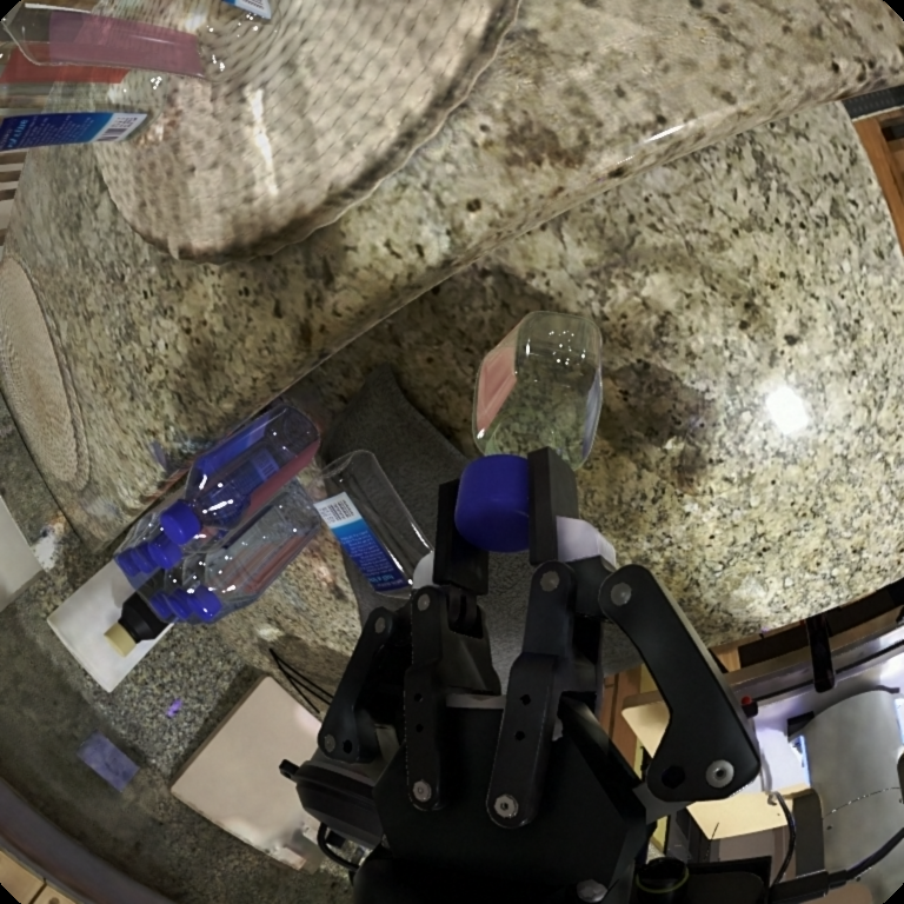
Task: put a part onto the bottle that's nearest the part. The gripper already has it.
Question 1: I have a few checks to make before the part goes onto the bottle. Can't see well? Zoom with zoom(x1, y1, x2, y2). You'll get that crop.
zoom(390, 380, 560, 550)
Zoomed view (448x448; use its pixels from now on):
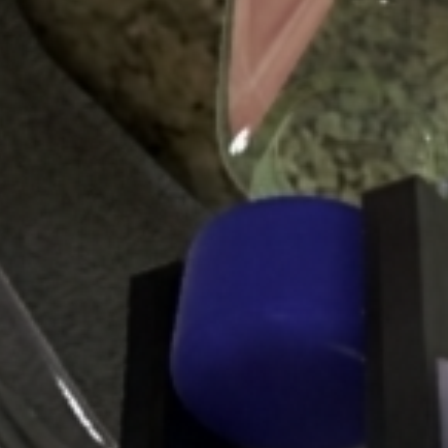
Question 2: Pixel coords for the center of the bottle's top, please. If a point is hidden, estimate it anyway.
(332, 208)
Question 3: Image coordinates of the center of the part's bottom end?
(306, 275)
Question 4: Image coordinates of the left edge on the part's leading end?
(189, 248)
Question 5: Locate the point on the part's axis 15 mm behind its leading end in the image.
(295, 371)
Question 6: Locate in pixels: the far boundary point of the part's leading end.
(272, 338)
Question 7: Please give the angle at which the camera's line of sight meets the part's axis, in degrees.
52
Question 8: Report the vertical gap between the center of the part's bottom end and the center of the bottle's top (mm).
21.6
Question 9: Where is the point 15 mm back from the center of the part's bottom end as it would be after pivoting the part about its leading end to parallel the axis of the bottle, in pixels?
(279, 340)
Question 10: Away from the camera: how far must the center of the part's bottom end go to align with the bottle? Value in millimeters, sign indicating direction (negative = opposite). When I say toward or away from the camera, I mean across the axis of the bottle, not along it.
1.9
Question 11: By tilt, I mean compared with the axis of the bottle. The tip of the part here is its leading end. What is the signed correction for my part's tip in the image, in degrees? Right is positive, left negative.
13°
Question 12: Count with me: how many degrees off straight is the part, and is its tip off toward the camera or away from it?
17 degrees, toward the camera.
